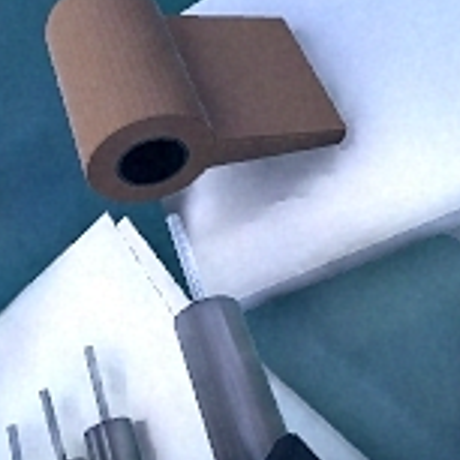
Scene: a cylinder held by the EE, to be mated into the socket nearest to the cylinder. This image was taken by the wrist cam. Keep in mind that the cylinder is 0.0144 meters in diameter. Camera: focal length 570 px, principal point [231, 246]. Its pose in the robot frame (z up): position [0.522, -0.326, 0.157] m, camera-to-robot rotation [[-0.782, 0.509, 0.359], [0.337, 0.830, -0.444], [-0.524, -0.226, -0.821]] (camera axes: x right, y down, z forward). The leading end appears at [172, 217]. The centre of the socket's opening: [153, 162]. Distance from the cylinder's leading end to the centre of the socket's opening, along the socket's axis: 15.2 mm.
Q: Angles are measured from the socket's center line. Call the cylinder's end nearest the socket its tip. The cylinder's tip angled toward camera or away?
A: away
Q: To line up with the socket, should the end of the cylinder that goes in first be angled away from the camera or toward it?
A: toward
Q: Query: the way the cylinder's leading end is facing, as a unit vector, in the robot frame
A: [0.03, -1.00, -0.08]
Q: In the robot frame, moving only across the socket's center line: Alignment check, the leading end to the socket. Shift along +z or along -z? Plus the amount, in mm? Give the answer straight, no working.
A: 1.9 mm +z
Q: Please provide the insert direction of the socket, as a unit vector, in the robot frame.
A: [0.00, -1.00, 0.00]
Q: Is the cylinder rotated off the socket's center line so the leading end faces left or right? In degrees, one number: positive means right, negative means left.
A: 1
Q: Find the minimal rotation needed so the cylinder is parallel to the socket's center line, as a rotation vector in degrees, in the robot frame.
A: [-5, 0, -2]
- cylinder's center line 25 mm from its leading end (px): [203, 307]
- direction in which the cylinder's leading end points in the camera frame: [-0.32, -0.79, 0.52]
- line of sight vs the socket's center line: 53 degrees
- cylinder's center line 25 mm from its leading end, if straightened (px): [206, 310]
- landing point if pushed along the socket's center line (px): [155, 167]
